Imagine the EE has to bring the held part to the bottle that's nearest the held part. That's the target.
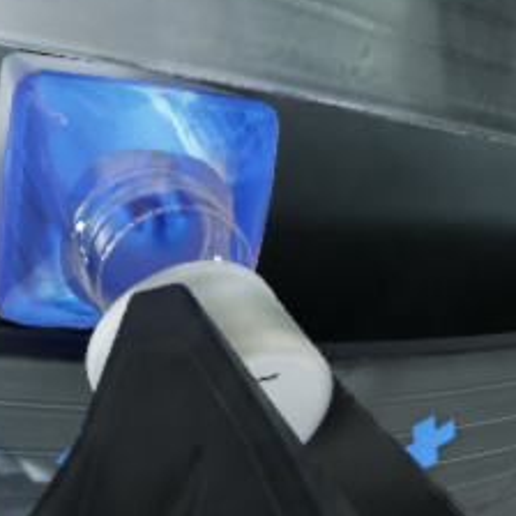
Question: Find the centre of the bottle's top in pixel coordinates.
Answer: (177, 281)

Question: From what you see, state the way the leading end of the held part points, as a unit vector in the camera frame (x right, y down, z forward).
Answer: [-0.38, -0.35, 0.85]

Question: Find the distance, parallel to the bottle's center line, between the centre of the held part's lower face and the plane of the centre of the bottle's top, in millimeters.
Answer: 5.1 mm

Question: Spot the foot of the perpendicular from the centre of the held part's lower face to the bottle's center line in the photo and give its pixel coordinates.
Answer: (184, 290)

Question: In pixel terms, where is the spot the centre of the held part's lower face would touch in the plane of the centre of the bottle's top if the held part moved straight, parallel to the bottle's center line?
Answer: (177, 332)

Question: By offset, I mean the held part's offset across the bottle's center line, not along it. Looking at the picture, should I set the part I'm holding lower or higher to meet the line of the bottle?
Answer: higher

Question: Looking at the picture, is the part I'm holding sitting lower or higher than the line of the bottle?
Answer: lower

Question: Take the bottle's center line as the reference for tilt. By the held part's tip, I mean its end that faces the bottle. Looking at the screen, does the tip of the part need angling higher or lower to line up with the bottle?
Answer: Lower

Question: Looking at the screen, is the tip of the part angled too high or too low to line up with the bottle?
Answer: Too high

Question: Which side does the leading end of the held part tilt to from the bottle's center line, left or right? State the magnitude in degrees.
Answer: left, 6°

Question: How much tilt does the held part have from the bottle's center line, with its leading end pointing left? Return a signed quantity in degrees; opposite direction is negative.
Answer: 6
